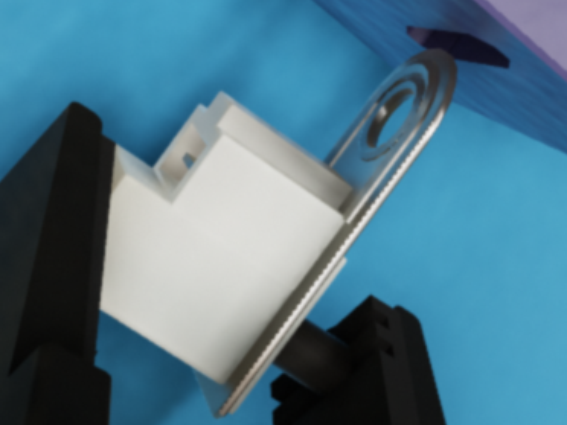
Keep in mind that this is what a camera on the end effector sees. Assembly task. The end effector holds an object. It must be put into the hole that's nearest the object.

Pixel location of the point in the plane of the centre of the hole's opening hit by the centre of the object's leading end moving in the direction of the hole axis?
[449, 48]

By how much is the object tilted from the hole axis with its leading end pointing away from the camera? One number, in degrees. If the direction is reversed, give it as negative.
-9

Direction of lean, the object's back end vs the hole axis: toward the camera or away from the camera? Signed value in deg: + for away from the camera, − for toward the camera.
9

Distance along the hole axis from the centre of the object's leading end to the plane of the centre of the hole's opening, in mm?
0.4 mm

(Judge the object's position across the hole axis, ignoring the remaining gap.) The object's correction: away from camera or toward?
Toward the camera.

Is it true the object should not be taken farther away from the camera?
Yes

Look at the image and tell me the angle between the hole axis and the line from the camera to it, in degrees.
78

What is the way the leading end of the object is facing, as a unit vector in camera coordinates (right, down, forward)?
[0.59, -0.81, -0.07]

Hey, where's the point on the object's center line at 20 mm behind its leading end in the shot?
[325, 216]

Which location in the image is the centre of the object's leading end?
[446, 52]
